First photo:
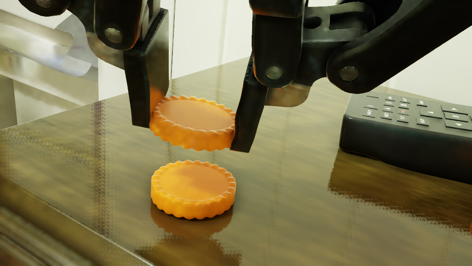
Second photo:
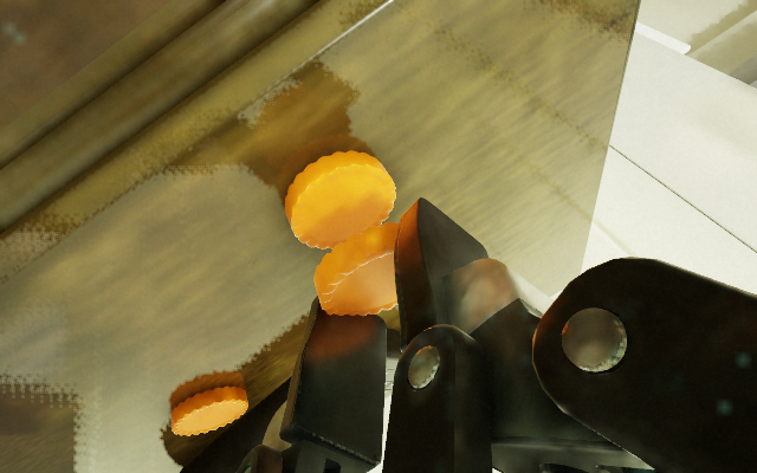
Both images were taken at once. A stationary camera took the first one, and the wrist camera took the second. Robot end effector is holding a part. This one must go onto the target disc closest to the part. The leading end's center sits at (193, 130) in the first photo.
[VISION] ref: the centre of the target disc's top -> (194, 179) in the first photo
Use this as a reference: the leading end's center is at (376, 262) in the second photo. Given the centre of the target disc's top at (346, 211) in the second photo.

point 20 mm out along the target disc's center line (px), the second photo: (374, 264)
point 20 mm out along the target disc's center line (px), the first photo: (197, 131)

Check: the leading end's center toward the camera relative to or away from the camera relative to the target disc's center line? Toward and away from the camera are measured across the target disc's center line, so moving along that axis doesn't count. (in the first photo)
toward

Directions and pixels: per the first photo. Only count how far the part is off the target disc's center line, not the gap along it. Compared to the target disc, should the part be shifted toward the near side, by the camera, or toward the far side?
Toward the far side, 1 mm.
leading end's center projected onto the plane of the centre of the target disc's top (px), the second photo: (346, 207)
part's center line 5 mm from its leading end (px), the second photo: (383, 278)
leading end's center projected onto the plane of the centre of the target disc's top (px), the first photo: (190, 180)

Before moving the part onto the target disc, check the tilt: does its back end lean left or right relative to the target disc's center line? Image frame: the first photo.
right
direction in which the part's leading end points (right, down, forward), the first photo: [-0.21, 0.89, 0.40]
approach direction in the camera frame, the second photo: [-0.41, -0.70, 0.58]

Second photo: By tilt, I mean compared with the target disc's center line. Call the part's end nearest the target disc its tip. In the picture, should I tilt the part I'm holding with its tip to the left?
Yes

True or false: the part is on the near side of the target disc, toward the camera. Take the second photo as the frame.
True

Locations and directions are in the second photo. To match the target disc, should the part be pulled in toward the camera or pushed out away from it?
Pushed out
